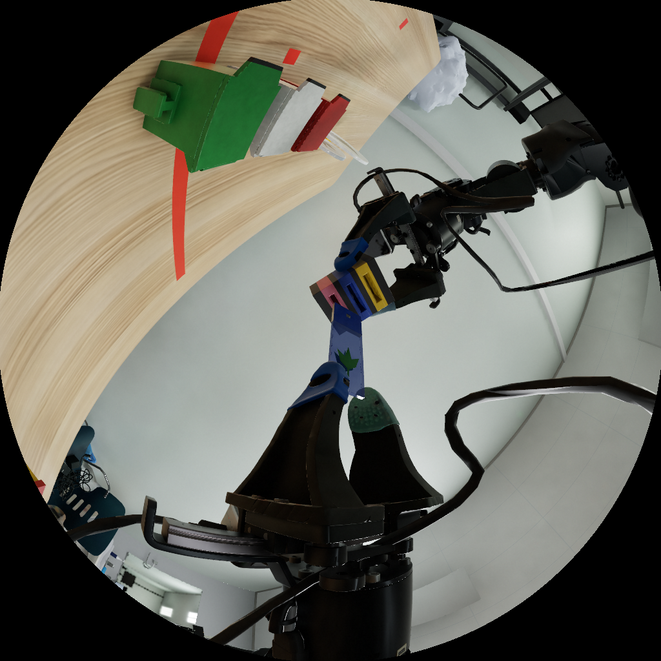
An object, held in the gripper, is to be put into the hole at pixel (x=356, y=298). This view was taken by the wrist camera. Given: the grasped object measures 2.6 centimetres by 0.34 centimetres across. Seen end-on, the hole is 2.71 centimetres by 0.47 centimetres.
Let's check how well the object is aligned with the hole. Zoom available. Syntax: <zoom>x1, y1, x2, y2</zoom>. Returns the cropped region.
<zoom>300, 260, 430, 390</zoom>
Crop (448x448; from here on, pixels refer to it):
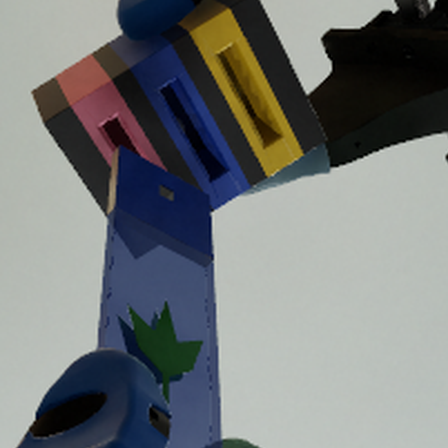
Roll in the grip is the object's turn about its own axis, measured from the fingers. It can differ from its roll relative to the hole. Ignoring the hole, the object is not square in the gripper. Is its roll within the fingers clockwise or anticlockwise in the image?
Anticlockwise
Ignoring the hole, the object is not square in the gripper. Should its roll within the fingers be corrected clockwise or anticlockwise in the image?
Clockwise
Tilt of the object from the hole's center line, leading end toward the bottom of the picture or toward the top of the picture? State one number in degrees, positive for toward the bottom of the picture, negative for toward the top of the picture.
-16
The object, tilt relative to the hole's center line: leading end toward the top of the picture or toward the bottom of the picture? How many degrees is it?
up, 16°
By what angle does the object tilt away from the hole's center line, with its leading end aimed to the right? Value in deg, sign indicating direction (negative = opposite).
14
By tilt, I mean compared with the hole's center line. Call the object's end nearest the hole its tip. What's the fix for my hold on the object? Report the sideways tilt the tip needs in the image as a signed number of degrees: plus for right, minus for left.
-14°
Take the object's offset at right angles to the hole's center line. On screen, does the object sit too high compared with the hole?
No
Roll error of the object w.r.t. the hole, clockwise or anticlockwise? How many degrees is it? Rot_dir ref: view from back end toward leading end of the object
anticlockwise, 28°
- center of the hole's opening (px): [193, 130]
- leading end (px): [162, 174]
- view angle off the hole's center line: 26°
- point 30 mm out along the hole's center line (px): [236, 178]
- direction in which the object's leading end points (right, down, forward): [0.06, -0.68, 0.73]
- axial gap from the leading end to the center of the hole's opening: 5.5 mm
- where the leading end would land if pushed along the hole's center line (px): [156, 166]
